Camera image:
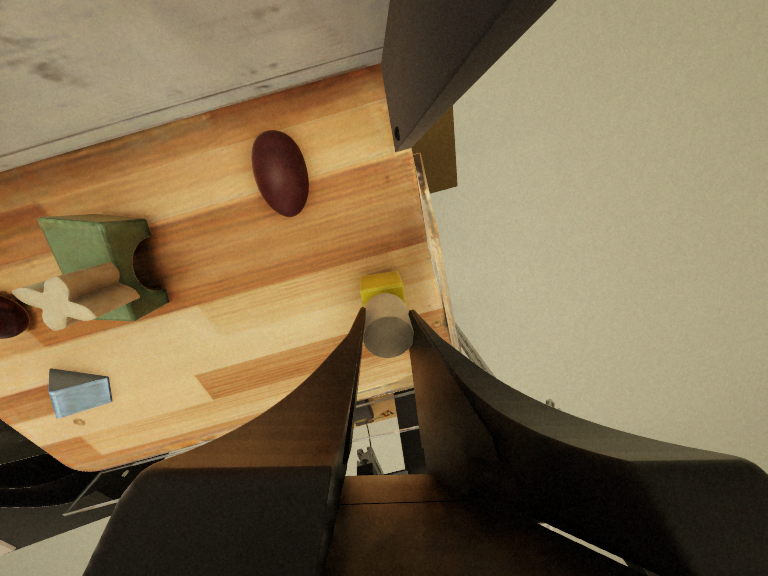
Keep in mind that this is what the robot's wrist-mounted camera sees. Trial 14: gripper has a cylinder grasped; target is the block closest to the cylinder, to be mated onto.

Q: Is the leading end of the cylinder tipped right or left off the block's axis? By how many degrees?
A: right, 1 deg
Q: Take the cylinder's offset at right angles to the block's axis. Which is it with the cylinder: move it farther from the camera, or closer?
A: Move it closer to the camera, 3.1 mm.
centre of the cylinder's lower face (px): (385, 312)
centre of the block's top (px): (384, 306)
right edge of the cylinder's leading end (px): (406, 308)
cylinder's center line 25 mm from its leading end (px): (387, 333)
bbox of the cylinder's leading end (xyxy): [363, 292, 406, 330]
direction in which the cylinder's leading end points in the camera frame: [-0.06, -0.39, 0.92]
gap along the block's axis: 2.4 mm
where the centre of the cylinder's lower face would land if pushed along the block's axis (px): (384, 310)
